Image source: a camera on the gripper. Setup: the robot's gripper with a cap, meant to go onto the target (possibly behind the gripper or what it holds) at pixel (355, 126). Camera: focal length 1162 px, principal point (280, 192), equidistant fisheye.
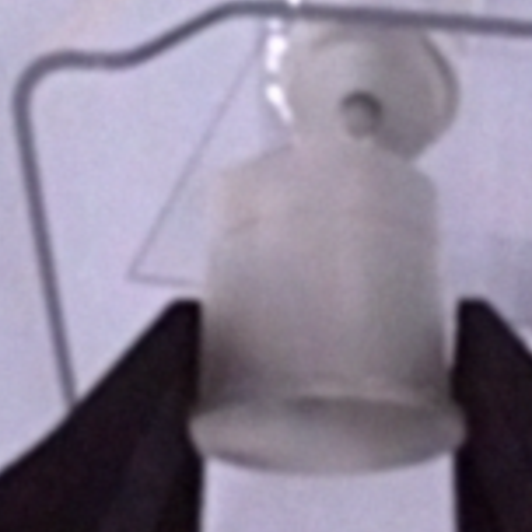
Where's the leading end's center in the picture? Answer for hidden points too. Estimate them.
(324, 198)

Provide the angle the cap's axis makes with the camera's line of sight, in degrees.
61 degrees

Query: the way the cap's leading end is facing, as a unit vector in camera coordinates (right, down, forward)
[0.02, -0.87, 0.49]

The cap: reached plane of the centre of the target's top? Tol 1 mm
no

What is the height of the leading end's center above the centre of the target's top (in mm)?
21.4 mm

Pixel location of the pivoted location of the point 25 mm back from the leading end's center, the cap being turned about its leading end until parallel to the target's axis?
(268, 352)

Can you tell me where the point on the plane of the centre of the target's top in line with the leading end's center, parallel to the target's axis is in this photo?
(359, 102)

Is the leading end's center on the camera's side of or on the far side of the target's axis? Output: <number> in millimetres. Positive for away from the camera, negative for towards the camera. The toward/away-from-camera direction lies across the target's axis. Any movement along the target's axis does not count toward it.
-3.2

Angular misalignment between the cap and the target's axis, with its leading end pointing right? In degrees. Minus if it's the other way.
-18

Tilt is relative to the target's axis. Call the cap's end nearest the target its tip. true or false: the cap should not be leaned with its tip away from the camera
false

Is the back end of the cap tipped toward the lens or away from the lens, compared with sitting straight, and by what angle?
Away from the lens, 25°
